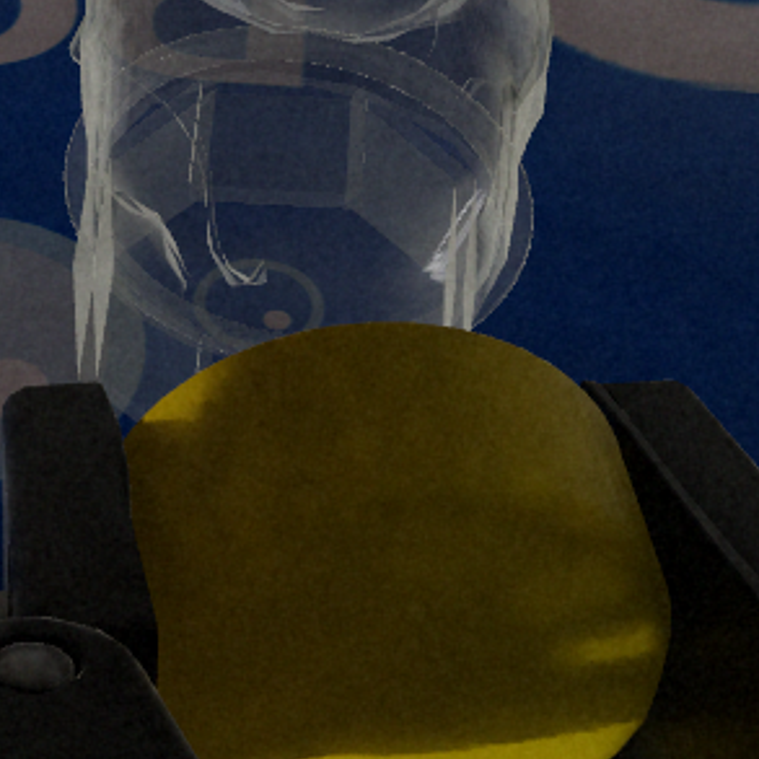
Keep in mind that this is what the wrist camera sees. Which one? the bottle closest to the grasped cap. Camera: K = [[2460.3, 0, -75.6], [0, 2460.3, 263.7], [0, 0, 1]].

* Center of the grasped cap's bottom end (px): (357, 510)
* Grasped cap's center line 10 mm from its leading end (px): (382, 623)
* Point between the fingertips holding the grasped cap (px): (335, 498)
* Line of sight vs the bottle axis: 45°
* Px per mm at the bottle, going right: 13.9
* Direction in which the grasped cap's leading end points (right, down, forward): [-0.03, -0.65, 0.76]
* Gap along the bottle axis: 16.8 mm
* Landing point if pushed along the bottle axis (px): (366, 333)
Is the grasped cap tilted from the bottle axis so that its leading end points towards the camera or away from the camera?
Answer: Away
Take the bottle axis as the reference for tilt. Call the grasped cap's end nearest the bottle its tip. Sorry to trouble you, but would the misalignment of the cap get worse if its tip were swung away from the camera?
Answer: Yes
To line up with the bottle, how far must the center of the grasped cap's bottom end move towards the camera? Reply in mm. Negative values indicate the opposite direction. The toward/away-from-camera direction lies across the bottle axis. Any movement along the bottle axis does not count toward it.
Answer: -1.0
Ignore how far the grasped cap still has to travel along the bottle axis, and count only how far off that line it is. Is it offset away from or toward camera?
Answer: Toward
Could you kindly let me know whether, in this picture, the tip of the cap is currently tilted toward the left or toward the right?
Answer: The tip is tilted toward the left.
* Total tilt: 12°
